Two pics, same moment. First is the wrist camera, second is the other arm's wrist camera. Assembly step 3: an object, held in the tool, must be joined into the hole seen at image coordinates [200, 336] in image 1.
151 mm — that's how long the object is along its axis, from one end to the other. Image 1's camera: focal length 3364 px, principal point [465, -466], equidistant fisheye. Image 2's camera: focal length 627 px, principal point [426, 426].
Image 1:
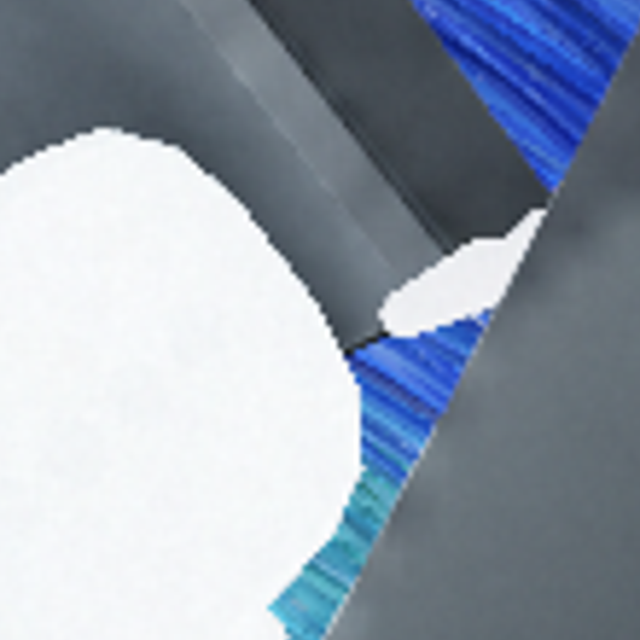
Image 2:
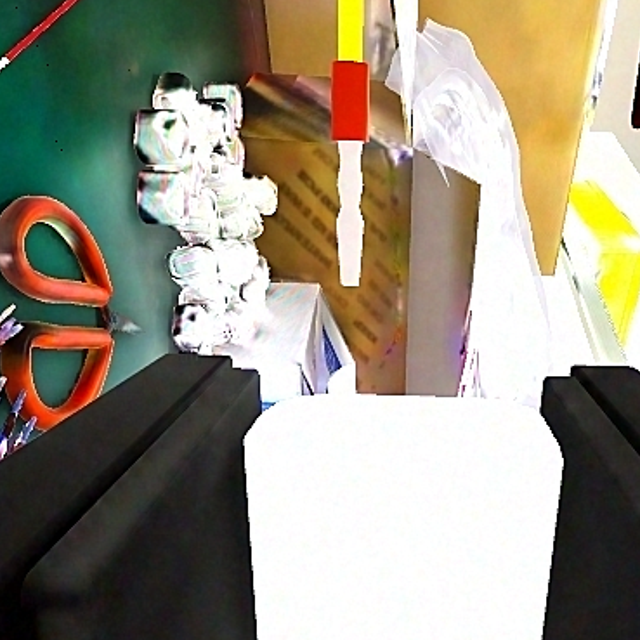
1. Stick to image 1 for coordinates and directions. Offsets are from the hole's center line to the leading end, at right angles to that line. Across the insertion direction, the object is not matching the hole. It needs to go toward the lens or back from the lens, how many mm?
Back from the lens, 2.1 mm.
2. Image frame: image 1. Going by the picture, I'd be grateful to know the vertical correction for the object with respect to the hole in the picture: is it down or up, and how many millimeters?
Up, 2.7 mm
